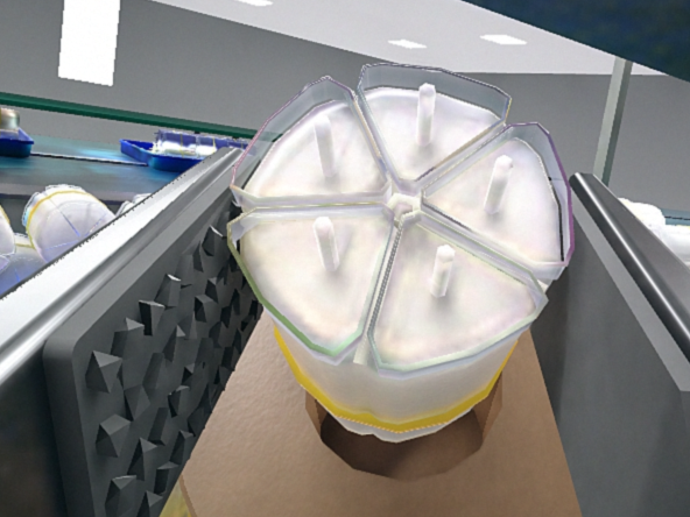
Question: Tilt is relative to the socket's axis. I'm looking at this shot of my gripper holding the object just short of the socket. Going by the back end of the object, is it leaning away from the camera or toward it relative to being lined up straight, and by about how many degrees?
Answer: Toward the camera, 12°
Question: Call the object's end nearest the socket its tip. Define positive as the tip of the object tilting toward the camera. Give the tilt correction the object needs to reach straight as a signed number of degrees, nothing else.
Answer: 12
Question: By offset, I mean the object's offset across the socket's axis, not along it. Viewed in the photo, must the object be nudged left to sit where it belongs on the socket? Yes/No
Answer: No
